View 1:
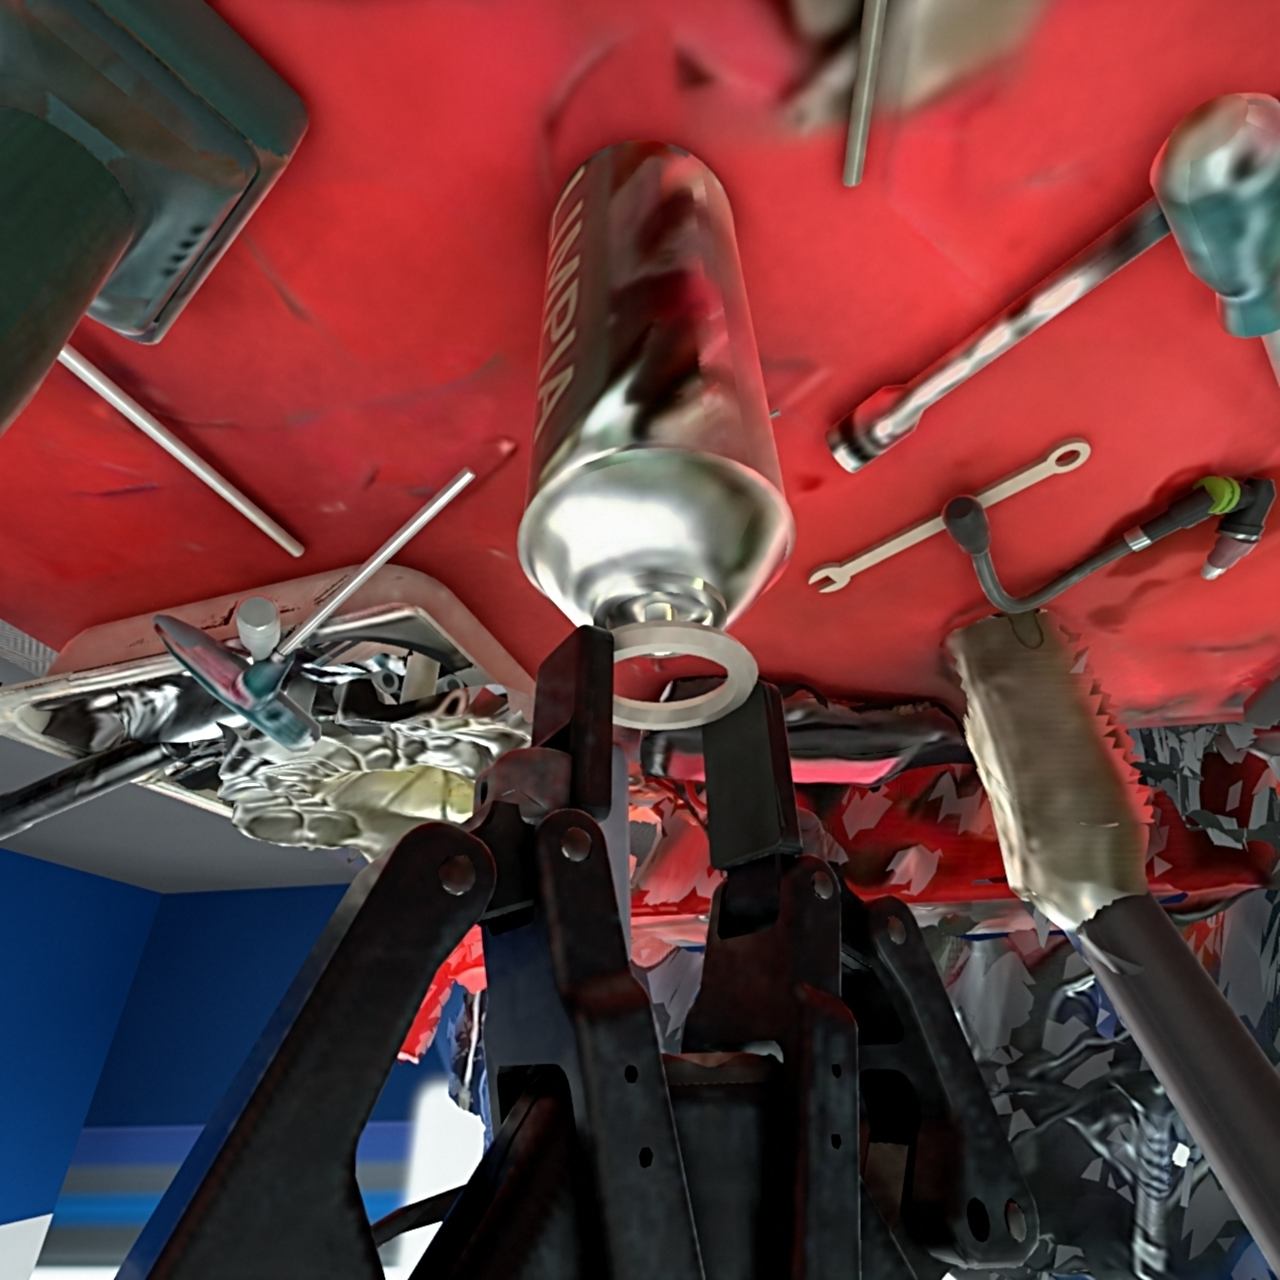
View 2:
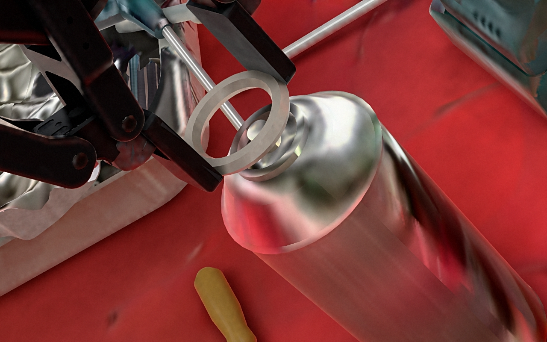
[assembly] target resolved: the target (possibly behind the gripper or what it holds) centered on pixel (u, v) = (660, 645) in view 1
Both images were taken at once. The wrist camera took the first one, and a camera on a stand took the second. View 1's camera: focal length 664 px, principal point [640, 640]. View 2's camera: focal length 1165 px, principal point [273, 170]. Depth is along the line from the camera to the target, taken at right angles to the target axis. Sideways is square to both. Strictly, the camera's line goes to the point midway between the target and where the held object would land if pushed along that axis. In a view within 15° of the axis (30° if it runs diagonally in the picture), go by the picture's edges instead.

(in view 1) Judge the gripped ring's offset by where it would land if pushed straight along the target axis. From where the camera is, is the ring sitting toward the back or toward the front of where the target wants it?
back
